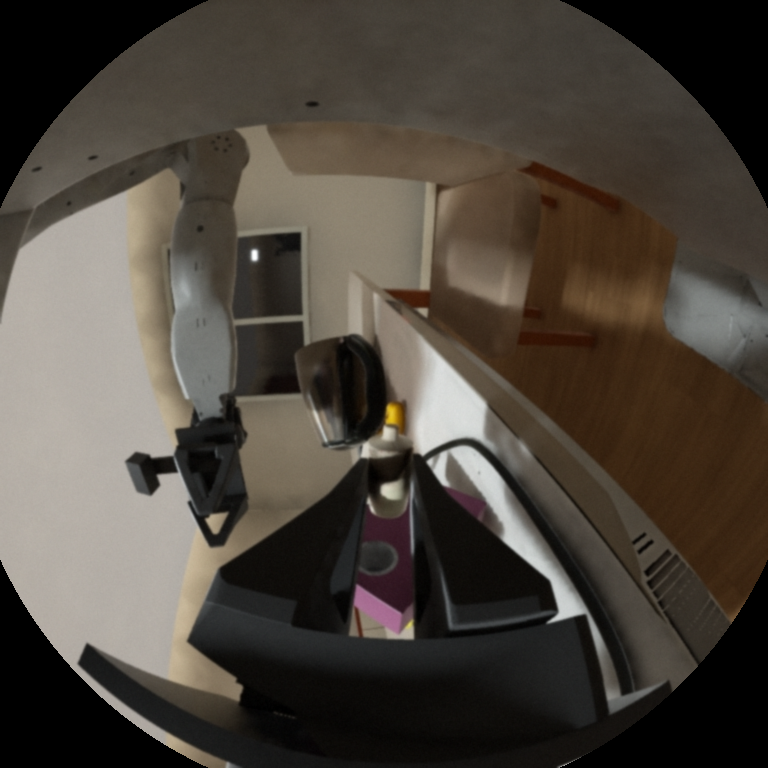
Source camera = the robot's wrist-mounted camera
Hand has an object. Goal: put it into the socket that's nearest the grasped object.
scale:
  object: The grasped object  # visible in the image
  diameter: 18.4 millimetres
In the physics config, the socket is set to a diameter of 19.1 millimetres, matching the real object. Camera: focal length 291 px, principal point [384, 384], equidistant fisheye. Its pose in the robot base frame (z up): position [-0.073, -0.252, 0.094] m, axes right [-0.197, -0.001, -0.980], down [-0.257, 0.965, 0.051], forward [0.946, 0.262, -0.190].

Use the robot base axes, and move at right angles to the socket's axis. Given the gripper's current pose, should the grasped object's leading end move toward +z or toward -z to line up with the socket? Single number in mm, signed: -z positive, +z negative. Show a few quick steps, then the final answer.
Move to the right ≈ -5.6 mm, along [-0.20, 0.01, -0.98]
Move further from the camera ≈ 0.4 mm, along [0.98, -0.07, -0.20]
z: -5.6 × -0.98 + 0.4 × -0.2 = 5.4 mm
=> -5.4
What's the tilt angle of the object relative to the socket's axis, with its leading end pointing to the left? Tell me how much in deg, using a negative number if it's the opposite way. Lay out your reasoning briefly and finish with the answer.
Leading end at [387, 508]
30 mm back along its center line: [390, 446]
If it were straight, that would be at [389, 450]
The difference has a component of 1.4 px to the right
At about 2.61 px/mm, that's 1.4 / 2.61 = 0.5 mm
Its back end leans asin(0.5 / 30) = 1° that way, so its leading end points to the left
=> 1
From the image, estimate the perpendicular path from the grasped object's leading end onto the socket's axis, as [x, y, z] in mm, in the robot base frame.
[1.5, -0.1, 5.4]
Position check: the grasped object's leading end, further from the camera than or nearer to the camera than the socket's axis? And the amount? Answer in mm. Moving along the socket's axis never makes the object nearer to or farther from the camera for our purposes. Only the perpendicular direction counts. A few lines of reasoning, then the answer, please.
Leading end at [387, 508], socket at [375, 557]
Gap along the axis ≈ 37.0 mm
Pushed straight in, it lands at [386, 558]
Its miss has a component of 0.6 px nearer to the camera
Scale that way ≈ 1.48 px/mm
Offset = 0.6 / 1.48 = 0.4 mm
=> nearer, 0.4 mm
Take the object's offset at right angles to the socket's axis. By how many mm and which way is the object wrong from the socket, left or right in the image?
5.6 mm right
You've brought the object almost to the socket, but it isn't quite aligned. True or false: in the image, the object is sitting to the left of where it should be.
False
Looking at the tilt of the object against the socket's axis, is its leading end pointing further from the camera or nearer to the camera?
nearer
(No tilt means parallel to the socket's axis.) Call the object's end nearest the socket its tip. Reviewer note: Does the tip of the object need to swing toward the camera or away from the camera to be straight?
The tip needs to swing 7° away from the camera.
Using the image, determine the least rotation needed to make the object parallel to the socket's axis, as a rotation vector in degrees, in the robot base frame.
[-2, 0, -6]
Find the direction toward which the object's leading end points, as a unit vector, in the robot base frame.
[-0.04, 1.00, 0.04]
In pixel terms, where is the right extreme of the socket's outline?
[393, 557]
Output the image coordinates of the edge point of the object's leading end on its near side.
[388, 519]
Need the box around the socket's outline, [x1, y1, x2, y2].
[356, 543, 393, 572]
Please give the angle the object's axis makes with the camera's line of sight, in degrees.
53 degrees
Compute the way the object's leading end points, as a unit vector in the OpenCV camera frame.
[-0.03, 0.98, 0.22]
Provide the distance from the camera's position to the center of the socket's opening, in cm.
15.7 cm
